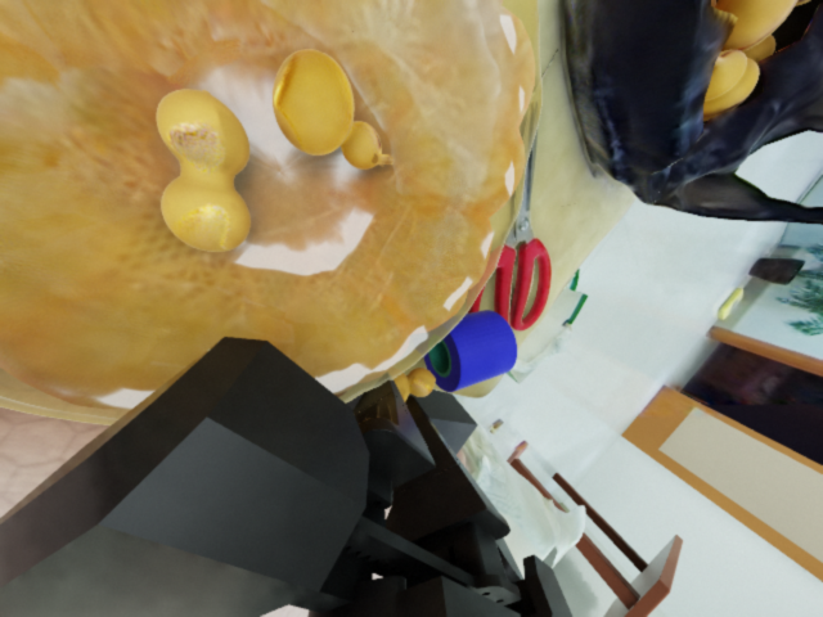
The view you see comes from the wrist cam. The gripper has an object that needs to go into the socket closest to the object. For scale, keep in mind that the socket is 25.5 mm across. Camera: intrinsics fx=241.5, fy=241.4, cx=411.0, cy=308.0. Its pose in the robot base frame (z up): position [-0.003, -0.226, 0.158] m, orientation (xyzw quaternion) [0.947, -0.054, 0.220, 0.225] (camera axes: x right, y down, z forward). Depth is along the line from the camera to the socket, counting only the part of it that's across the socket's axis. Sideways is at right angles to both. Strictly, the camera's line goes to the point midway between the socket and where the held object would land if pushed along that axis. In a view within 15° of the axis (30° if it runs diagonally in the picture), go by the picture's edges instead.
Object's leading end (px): [435, 379]
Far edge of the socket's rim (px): [431, 358]
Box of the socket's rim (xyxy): [429, 338, 448, 373]
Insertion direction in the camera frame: [0.90, -0.15, 0.42]
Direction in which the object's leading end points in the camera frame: [0.98, -0.14, 0.15]
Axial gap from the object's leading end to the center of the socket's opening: 10.2 mm
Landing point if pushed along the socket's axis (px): [447, 375]
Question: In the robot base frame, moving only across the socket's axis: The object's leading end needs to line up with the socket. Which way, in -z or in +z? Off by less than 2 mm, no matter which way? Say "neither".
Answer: -z
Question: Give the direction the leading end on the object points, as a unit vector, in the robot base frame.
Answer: [0.97, 0.05, 0.25]
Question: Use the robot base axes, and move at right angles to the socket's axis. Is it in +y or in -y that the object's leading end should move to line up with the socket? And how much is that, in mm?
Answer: +y, 7.2 mm
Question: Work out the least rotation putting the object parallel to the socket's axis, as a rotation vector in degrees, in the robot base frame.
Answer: [1, 15, -7]
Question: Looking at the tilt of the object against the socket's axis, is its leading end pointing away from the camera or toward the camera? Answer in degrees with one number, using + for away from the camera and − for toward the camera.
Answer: -15
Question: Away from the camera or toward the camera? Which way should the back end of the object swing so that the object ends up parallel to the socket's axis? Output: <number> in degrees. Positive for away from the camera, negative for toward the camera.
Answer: -15
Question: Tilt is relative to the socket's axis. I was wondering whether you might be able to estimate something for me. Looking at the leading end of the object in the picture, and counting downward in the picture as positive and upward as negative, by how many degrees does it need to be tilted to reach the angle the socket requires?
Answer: -5°
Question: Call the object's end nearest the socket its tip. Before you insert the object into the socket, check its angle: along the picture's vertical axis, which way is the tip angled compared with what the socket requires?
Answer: Down
